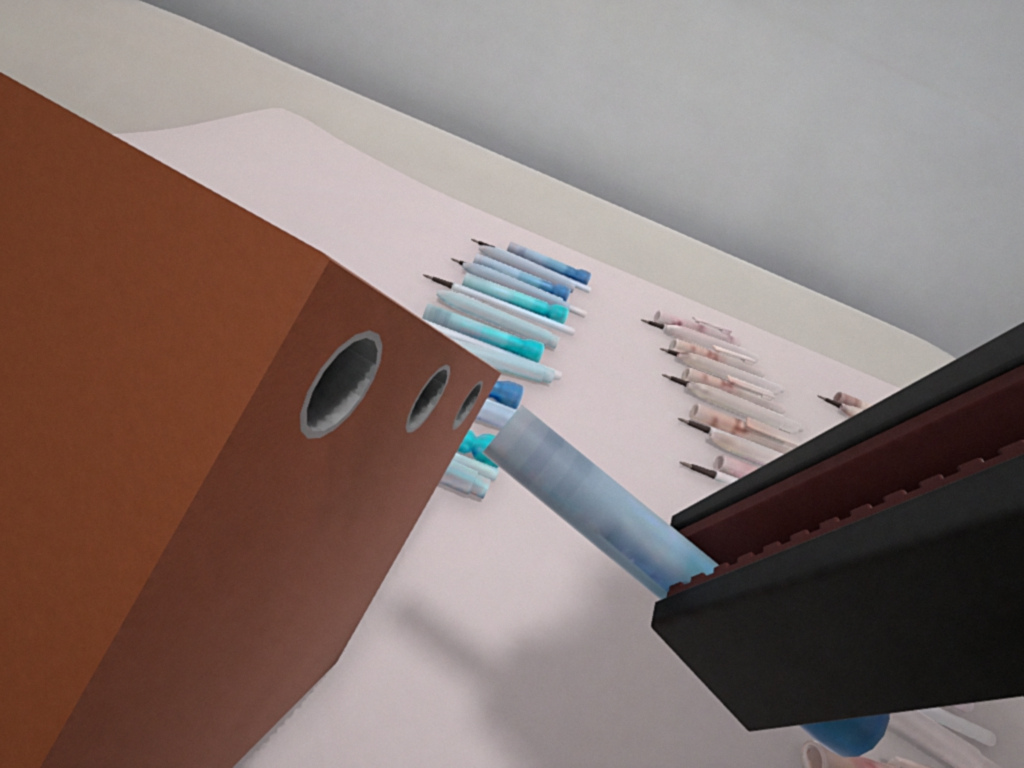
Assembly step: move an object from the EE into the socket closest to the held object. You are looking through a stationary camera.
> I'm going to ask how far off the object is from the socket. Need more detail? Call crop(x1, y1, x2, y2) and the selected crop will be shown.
crop(340, 230, 820, 710)
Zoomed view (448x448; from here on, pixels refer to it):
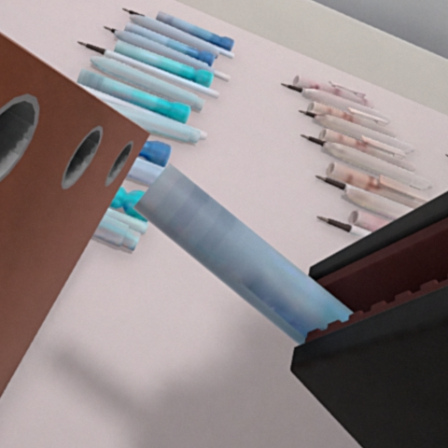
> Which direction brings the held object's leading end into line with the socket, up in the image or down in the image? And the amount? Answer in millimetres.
Down, 2.0 mm
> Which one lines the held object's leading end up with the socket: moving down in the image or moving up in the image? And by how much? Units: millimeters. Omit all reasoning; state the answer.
Down, 2.0 mm
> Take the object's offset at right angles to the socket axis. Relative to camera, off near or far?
Near
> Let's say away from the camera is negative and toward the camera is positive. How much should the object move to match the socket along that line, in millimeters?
-1.6 mm
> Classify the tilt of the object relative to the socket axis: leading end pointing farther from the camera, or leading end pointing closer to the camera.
Closer
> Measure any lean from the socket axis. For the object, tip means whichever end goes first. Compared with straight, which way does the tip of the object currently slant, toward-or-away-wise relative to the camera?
Toward the camera
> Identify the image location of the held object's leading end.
(151, 185)
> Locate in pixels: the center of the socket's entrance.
(82, 157)
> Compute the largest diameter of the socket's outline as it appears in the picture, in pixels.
63 px
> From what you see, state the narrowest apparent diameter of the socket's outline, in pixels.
16 px
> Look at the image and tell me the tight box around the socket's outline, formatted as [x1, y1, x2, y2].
[64, 129, 100, 184]
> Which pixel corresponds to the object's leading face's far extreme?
(151, 184)
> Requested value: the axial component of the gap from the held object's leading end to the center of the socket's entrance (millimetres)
14.0 mm
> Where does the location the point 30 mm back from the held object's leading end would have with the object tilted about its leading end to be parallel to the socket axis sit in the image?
(300, 272)
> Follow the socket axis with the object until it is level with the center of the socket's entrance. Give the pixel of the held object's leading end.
(86, 147)
